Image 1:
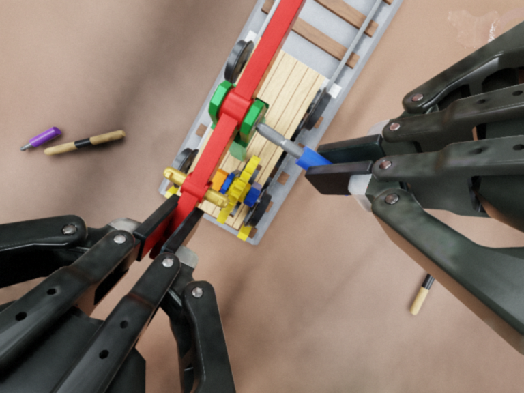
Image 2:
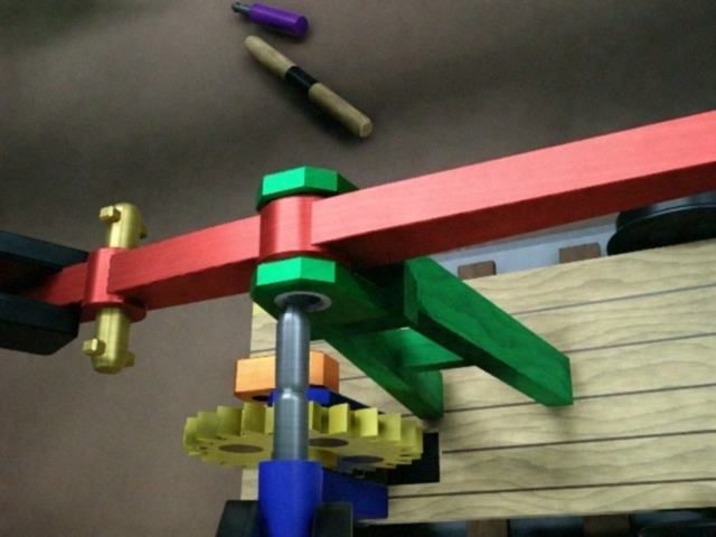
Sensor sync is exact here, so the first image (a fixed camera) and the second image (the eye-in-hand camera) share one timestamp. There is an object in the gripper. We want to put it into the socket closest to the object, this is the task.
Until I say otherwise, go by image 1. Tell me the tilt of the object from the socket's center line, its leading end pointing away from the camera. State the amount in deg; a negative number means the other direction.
-5
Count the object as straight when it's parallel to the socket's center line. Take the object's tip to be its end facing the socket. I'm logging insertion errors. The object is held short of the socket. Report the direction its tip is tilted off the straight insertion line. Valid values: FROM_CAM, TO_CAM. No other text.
TO_CAM
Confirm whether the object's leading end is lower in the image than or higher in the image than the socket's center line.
Lower
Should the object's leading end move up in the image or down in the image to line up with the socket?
Up
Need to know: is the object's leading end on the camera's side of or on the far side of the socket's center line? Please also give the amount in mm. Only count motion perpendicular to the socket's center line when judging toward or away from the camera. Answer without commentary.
Camera's side, 1 mm
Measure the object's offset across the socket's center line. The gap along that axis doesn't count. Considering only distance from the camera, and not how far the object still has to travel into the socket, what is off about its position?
It is too close to the camera
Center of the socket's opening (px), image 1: [256, 121]
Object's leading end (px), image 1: [257, 125]
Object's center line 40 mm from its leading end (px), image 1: [312, 161]
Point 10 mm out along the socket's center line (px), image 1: [271, 130]
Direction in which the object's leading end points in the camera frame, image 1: [-0.84, -0.51, -0.18]
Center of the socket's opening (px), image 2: [302, 301]
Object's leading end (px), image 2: [293, 307]
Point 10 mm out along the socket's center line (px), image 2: [301, 347]
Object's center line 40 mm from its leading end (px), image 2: [289, 507]
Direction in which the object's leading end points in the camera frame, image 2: [0.00, -0.96, 0.29]
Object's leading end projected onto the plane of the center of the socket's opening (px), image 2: [293, 301]
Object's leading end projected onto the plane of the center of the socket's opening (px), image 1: [255, 124]
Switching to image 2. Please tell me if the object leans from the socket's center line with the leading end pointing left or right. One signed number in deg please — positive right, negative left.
-1
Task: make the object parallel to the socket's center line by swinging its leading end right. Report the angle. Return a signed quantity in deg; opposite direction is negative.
1
